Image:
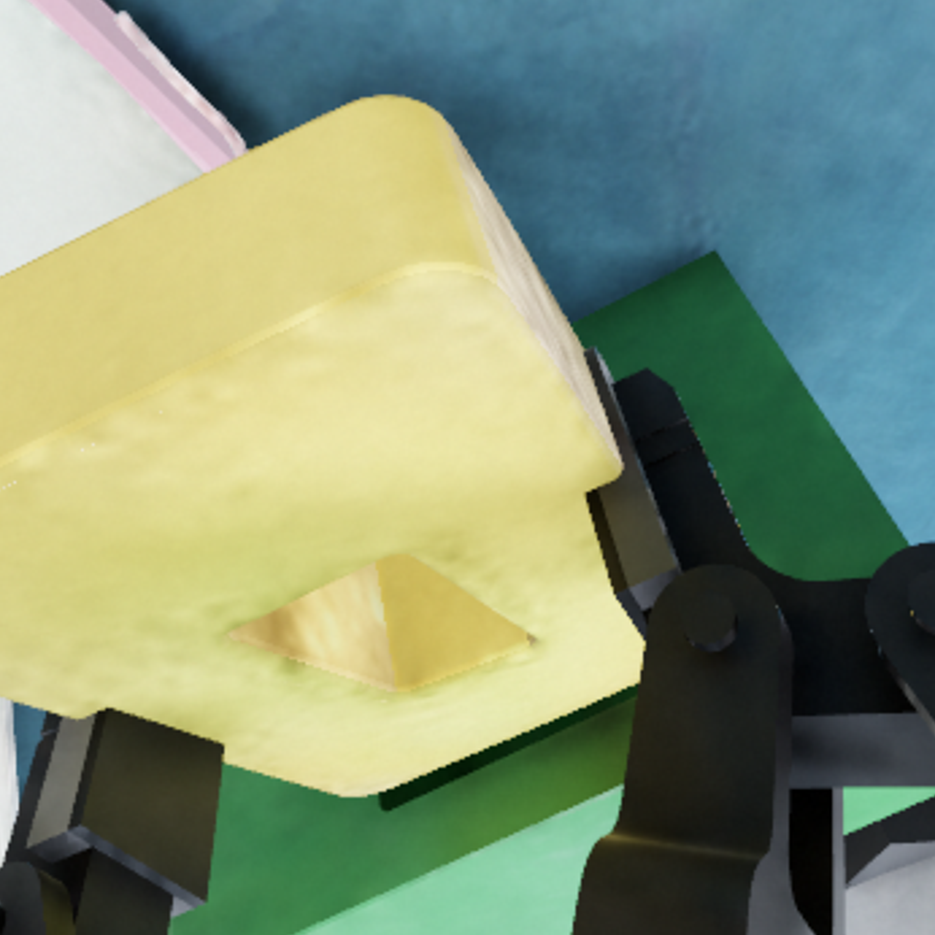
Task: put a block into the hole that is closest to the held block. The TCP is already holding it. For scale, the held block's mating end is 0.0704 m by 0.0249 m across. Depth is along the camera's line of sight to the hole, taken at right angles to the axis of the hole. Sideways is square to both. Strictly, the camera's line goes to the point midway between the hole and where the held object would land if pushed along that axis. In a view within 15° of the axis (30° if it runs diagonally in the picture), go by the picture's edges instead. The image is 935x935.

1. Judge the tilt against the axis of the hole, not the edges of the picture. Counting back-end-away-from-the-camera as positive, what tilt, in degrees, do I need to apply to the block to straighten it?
10 degrees

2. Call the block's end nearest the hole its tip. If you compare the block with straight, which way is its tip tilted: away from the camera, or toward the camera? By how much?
Away from the camera, 10 degrees

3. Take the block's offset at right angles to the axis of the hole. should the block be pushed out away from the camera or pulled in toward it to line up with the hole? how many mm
pushed out away from the camera, 3 mm

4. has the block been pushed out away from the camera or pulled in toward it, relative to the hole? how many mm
pulled in toward the camera, 3 mm

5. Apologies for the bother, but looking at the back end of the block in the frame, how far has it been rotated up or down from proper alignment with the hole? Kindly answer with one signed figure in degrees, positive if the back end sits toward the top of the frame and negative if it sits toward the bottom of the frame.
-4°

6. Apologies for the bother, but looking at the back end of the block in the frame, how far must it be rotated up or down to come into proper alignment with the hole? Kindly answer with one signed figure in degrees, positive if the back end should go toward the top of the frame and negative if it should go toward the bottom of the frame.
+4°

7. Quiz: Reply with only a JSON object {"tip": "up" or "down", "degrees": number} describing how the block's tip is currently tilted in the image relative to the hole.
{"tip": "up", "degrees": 4}
